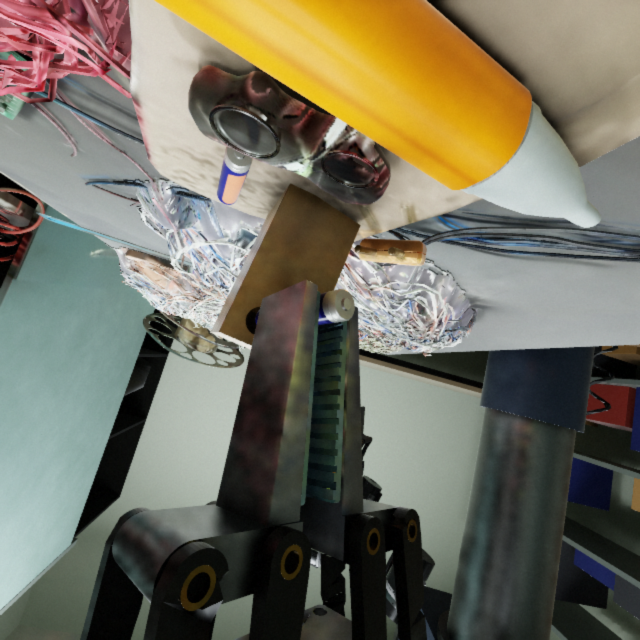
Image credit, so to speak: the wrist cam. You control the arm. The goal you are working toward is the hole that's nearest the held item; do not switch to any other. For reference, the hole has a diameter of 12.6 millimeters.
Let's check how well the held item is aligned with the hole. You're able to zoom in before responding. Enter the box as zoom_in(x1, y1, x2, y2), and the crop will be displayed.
zoom_in(210, 270, 310, 370)
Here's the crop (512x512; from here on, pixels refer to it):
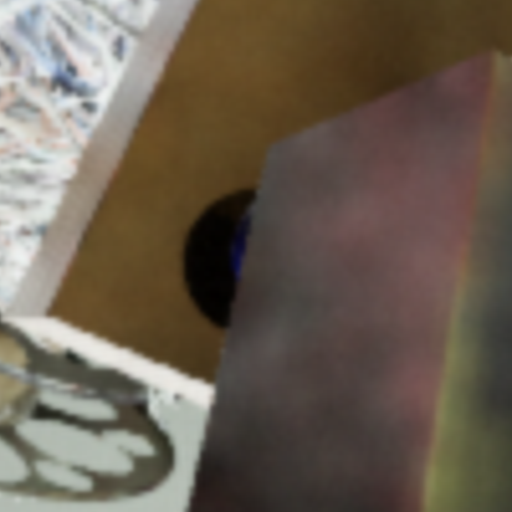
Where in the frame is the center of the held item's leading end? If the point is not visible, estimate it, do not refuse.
(283, 258)
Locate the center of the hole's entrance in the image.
(258, 263)
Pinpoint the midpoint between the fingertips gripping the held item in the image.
(508, 215)
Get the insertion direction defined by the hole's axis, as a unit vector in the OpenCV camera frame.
[-0.40, 0.04, 0.92]
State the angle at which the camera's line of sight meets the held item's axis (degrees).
35
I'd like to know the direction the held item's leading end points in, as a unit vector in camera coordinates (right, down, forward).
[-0.70, 0.12, 0.71]
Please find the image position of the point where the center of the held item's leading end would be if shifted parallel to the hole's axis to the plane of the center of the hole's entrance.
(265, 261)
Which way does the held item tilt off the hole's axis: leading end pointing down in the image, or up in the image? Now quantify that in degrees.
Hard to tell from this view: probably between 3° up and 40° down. I'd look again from closer, or from another side.
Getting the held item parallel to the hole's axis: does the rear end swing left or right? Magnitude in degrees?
Unclear from this view: somewhere between 54° left and 11° left. I'd look again from closer, or from another side.
